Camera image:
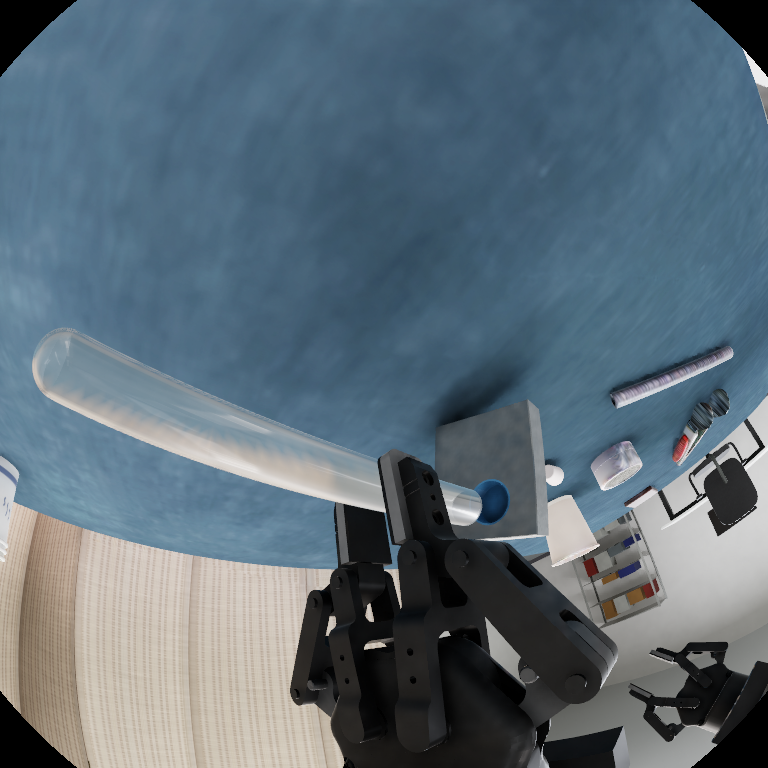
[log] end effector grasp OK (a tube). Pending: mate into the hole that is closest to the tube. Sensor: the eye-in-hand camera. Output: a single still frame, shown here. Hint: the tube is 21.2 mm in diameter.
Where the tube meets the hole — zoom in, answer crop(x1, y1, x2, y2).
crop(430, 450, 540, 560)
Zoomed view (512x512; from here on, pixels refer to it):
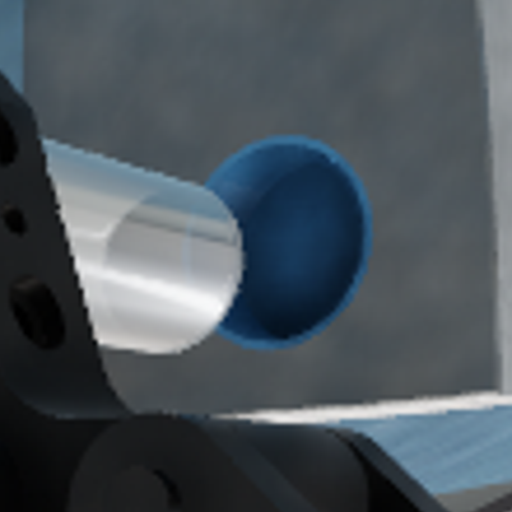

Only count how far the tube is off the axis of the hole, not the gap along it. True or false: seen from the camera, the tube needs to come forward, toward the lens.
True

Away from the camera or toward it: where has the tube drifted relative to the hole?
Away from it

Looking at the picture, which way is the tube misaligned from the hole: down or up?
Down

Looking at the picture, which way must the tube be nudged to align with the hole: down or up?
Up

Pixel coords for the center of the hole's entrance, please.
(274, 242)

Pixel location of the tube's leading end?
(169, 267)

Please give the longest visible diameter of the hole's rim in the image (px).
202

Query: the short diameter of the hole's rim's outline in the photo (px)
170

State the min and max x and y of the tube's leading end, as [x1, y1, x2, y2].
[96, 182, 245, 353]

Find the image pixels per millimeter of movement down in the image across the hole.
8.2

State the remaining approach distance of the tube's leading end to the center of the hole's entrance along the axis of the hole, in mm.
9 mm

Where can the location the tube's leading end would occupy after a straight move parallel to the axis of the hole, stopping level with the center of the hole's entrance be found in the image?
(206, 275)
